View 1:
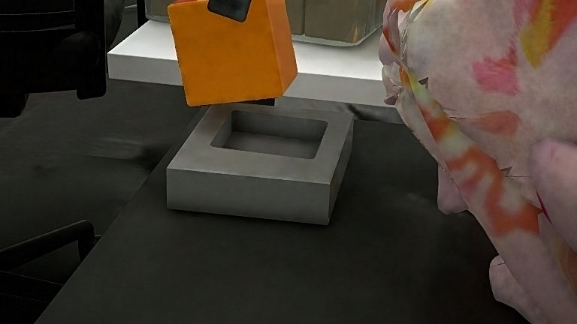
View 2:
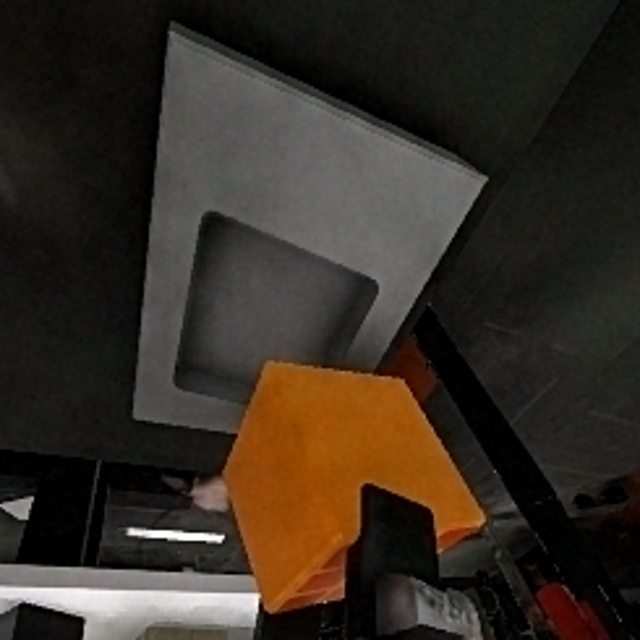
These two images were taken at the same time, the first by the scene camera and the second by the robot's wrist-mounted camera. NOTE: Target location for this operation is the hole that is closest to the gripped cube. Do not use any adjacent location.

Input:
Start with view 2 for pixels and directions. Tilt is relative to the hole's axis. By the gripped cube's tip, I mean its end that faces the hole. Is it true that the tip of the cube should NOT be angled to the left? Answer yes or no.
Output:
yes
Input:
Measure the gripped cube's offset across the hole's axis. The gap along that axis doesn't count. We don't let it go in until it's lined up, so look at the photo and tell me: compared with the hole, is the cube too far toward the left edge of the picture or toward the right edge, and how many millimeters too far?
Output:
Toward the right edge, 5 mm
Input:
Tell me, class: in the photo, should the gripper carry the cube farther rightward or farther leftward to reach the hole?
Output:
It should carry it farther leftward.
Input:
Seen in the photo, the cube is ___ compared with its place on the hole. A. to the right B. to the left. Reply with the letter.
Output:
A
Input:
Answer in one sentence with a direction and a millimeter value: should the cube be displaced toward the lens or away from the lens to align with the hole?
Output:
It should be displaced 29 mm toward the lens.
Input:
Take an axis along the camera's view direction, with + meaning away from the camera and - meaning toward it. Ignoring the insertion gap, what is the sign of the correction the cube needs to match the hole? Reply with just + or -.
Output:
-
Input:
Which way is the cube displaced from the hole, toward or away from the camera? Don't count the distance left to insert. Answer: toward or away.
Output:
away
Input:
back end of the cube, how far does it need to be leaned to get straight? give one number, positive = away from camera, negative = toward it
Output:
-11°
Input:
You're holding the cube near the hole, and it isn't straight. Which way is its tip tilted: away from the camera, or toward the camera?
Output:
toward
